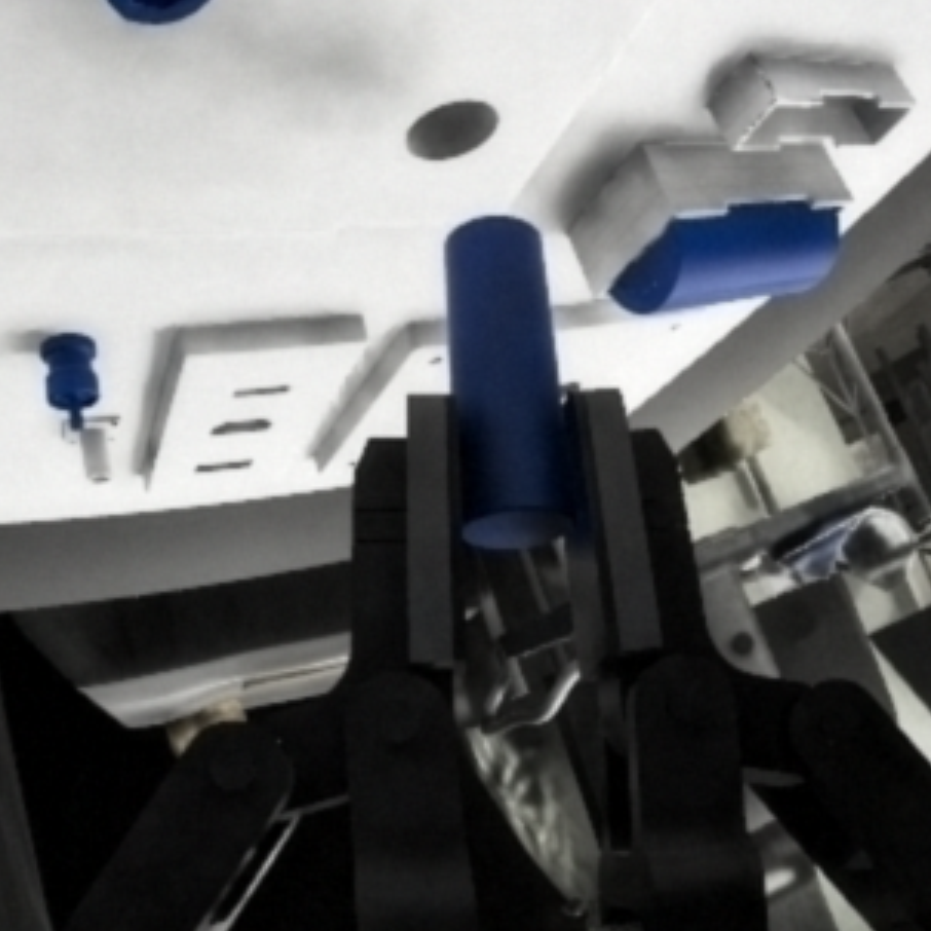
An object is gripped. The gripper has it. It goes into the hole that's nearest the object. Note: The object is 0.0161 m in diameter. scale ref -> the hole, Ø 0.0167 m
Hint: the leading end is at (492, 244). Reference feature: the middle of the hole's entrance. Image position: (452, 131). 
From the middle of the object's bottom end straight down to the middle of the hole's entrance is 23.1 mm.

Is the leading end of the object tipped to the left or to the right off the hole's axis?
right

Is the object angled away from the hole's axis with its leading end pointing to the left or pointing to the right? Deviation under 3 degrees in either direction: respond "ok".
right

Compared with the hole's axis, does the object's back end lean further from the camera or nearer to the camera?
nearer

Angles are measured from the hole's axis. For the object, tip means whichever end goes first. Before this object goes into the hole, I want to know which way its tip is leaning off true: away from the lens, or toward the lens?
Away from the lens
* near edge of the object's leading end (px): (484, 213)
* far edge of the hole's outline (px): (460, 155)
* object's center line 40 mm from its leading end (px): (512, 471)
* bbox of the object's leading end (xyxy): [443, 212, 541, 273]
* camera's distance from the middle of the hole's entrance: 16.4 cm
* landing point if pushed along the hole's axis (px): (452, 132)
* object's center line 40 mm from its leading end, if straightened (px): (577, 473)
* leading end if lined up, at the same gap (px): (492, 243)
